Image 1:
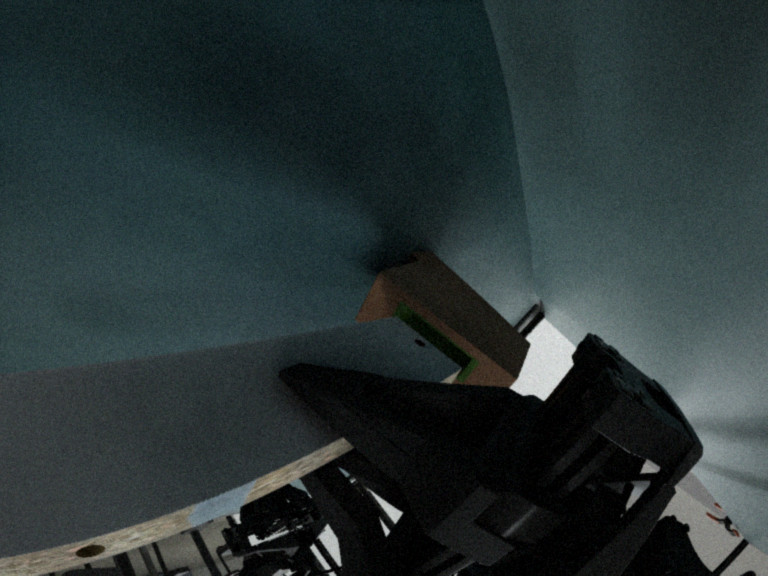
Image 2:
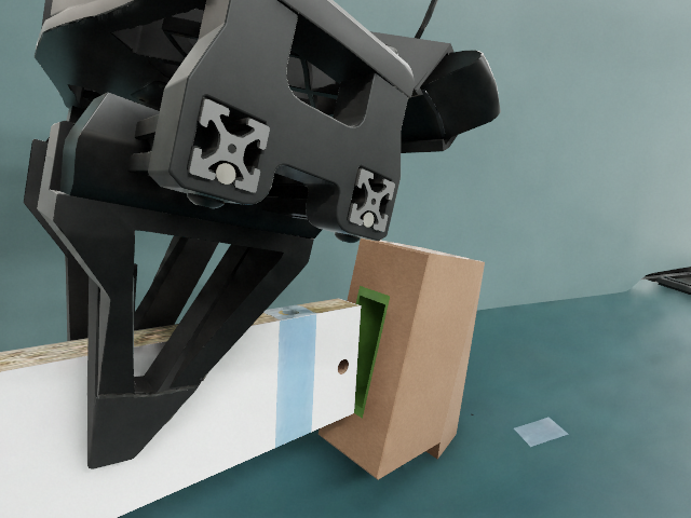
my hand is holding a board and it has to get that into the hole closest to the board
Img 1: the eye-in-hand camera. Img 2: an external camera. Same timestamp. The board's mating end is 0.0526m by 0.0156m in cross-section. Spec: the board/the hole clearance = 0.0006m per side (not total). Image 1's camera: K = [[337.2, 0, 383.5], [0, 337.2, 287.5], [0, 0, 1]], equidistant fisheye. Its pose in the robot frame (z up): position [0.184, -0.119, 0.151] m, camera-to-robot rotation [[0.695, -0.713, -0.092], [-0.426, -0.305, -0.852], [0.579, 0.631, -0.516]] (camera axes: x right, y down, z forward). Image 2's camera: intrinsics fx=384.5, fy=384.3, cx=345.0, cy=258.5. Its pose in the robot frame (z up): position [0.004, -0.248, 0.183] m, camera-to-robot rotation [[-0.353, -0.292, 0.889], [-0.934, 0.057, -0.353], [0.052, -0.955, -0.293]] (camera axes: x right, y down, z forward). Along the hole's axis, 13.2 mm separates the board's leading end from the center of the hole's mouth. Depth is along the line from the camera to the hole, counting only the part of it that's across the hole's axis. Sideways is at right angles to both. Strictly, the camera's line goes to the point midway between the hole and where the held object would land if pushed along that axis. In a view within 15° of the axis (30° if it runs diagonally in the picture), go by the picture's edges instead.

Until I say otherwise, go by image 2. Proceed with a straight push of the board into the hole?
No. Tilt the board's tail end 4.8° up in the image and 8.3° closer to the camera, pivoting on its leading end. Twist it 4.3° clockwise, as seen from its tail end. Shift the board 0.8 mm up in the image and 1.5 mm farther from the camera. Then guide it straight in.
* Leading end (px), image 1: (422, 351)
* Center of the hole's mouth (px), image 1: (432, 342)
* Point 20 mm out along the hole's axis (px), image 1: (418, 353)
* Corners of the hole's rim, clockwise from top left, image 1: (405, 306), (472, 359), (457, 377), (394, 326)
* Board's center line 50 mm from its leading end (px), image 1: (372, 370)
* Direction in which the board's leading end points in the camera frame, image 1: [0.58, -0.03, 0.82]
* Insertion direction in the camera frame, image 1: [0.51, -0.19, 0.84]
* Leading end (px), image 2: (346, 355)
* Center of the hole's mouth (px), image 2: (361, 350)
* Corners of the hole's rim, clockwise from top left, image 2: (359, 295), (385, 304), (362, 408), (338, 393)
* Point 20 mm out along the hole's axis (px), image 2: (334, 355)
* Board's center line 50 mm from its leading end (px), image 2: (252, 382)
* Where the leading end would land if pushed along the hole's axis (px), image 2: (363, 352)
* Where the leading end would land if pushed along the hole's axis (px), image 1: (430, 344)
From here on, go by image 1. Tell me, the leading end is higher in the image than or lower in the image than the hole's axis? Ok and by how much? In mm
Lower, 0.4 mm
